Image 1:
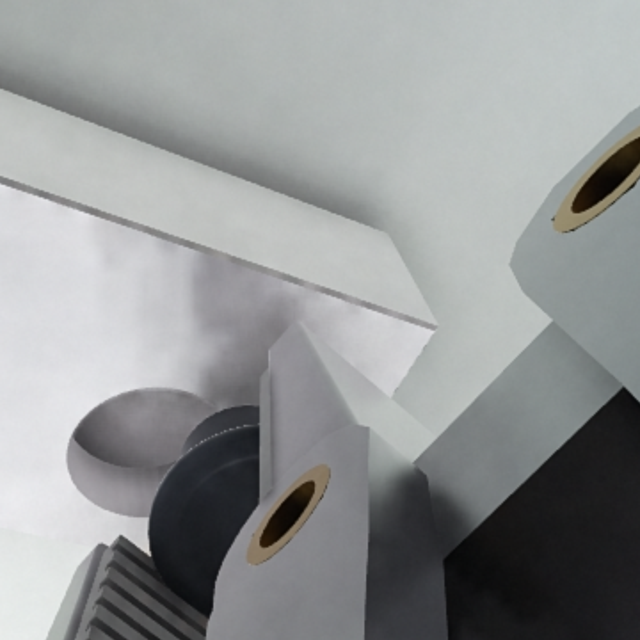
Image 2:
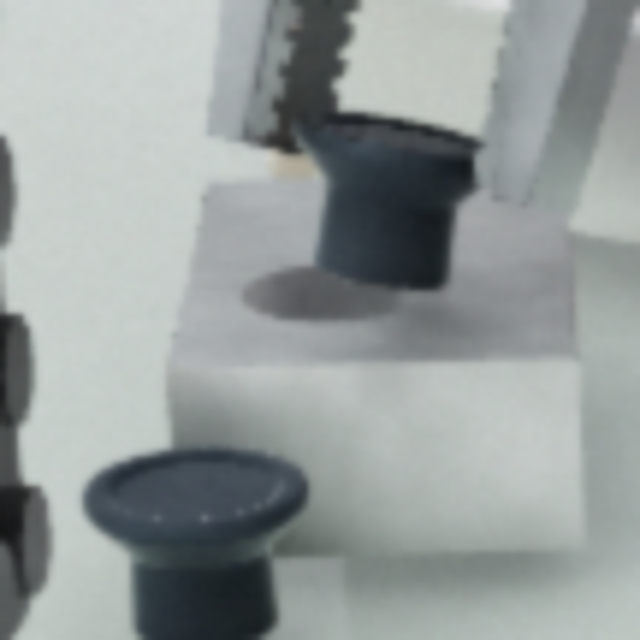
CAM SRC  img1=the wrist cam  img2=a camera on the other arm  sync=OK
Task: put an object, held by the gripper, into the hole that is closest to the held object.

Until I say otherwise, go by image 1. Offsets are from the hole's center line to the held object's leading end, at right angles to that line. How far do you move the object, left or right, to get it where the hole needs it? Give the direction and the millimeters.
11 mm left

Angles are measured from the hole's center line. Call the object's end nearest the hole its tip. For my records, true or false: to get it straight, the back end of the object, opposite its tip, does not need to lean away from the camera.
False

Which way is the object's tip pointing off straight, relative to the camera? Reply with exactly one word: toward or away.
away

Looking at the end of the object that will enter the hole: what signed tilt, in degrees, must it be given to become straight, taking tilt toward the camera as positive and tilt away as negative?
14°
